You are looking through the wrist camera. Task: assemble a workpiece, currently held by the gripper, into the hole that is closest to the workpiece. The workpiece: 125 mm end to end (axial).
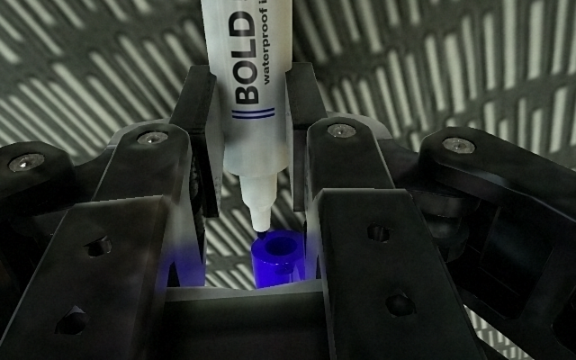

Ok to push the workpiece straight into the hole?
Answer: No. Shift the workpiece 6.8 mm to the right. Then slide it straight in.
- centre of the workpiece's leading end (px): [262, 240]
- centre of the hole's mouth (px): [280, 246]
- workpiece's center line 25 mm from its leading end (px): [259, 192]
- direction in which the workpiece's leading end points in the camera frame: [0.00, 0.73, 0.68]
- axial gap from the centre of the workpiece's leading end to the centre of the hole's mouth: 5.0 mm
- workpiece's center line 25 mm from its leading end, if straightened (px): [259, 192]
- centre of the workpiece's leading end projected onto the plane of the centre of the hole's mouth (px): [262, 248]
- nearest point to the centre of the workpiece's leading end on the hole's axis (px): [280, 238]
